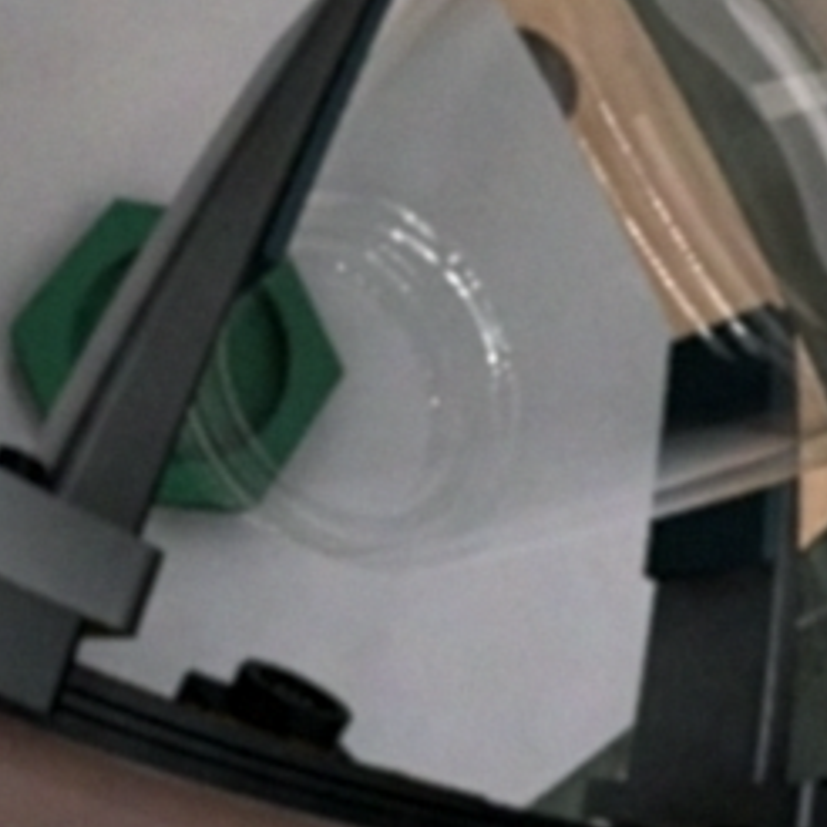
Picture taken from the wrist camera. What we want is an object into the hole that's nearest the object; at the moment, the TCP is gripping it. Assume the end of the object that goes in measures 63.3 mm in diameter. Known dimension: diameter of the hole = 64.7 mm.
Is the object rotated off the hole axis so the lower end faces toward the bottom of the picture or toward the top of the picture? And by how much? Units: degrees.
8° down
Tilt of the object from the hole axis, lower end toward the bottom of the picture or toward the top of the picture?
Down
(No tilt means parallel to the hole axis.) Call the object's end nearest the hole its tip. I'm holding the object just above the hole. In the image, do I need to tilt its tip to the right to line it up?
Yes
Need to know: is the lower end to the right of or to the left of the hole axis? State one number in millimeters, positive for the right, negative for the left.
12.1
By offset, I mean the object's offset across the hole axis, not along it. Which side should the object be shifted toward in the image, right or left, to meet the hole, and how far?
Left, 12.1 mm
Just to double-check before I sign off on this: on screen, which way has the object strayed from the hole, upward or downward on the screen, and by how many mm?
Downward, 28.7 mm
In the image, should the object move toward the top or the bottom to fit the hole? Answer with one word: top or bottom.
top
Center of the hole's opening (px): (182, 349)
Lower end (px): (311, 395)
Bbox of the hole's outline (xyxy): [69, 242, 290, 463]
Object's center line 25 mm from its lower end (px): (387, 350)
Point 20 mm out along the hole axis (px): (194, 331)
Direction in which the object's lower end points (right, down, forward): [-0.59, 0.35, 0.73]
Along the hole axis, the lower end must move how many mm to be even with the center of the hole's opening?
Unclear from this far: roughly 80 to 106 mm. A closer look would help.
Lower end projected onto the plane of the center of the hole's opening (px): (218, 453)
